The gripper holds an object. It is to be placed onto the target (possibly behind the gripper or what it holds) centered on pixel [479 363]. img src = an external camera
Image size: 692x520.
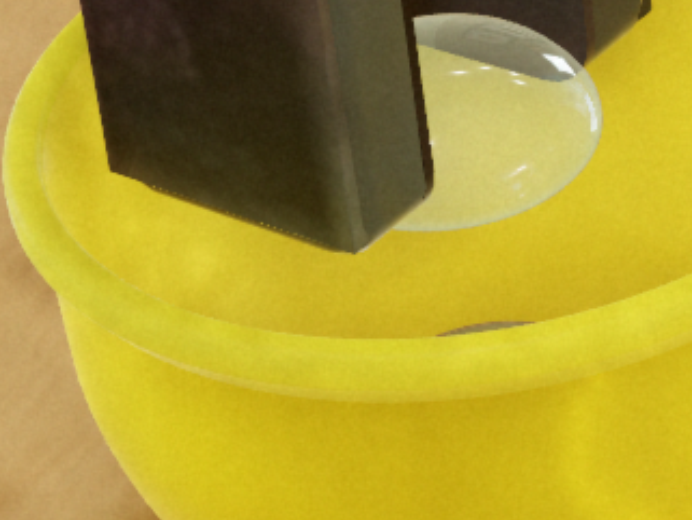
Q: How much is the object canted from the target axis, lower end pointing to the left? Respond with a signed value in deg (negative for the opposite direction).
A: 3
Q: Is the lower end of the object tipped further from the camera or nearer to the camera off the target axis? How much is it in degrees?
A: Further, 1 degree
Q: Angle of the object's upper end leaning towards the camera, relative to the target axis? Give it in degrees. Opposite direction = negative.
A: 1
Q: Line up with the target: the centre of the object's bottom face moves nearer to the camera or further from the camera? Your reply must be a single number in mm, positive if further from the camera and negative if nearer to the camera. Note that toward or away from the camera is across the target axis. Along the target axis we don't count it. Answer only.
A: -0.2
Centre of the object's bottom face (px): (445, 160)
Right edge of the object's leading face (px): (600, 142)
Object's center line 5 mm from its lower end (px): (439, 95)
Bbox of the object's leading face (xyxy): [291, 75, 600, 248]
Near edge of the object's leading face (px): (460, 247)
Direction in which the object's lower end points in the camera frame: [0.09, 0.81, 0.58]
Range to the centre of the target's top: 40.2 cm
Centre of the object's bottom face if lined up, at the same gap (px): (446, 162)
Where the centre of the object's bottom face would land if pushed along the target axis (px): (479, 361)
